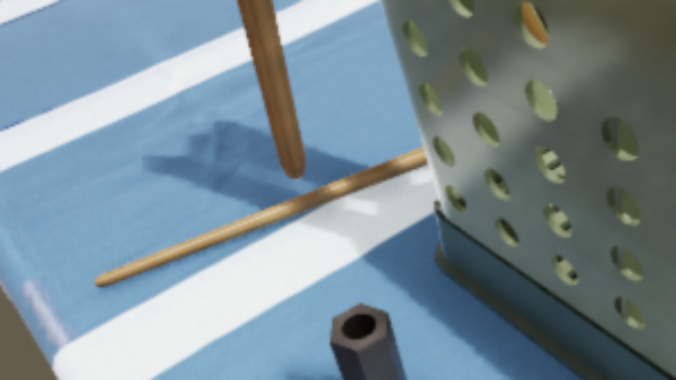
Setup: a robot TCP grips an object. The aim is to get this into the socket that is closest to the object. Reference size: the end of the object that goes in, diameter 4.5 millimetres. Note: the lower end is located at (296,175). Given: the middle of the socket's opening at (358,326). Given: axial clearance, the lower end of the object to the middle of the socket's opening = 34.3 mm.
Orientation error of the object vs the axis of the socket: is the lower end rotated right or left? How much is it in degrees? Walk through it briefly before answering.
Lower end at (296,175)
20 mm back along its center line: (266,48)
If it were straight, that would be at (254,51)
The difference has a component of 12.0 px right
At about 7.77 px/mm, that's 12.0 / 7.77 = 1.5 mm
Its rear end leans asin(1.5 / 20) = 4° that way, so its lower end points left
Answer: left, 4 deg
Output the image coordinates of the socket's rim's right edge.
(375,321)
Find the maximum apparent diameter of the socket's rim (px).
35 px
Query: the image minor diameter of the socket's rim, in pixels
25 px
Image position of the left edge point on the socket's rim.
(341,332)
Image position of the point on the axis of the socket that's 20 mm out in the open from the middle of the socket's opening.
(331,242)
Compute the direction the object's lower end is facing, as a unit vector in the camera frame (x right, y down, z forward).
[0.05, 0.70, 0.71]
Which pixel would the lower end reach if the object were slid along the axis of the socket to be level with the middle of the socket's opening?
(349,331)
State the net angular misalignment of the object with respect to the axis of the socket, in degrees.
4 deg
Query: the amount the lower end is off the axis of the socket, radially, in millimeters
2.0 mm
